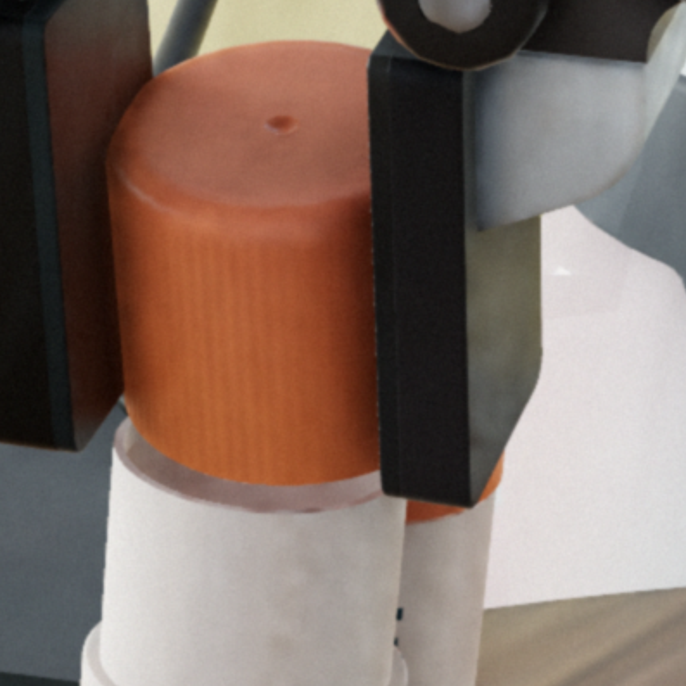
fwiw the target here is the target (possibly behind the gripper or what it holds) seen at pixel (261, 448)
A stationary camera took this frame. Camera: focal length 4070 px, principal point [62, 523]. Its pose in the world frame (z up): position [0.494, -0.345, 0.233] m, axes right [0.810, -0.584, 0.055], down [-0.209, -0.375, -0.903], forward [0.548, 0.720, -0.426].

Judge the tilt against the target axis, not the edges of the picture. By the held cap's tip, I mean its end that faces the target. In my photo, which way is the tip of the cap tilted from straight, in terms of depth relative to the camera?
Away from the camera

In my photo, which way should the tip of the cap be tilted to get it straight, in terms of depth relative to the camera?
Toward the camera

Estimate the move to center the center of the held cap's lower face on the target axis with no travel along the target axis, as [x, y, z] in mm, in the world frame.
[-1.9, 1.4, 0.0]

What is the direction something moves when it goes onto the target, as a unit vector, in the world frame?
[0.00, 0.00, -1.00]

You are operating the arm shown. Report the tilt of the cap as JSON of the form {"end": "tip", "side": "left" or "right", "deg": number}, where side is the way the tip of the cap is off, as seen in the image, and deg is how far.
{"end": "tip", "side": "right", "deg": 7}

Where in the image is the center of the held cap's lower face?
[296, 384]

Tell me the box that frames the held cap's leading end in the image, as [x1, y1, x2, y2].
[123, 288, 470, 487]

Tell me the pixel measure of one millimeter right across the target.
12.4

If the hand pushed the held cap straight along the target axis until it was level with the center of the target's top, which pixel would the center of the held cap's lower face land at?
[291, 450]

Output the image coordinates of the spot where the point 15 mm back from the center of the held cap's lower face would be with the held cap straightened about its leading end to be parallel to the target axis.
[312, 209]

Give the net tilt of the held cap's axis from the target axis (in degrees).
14
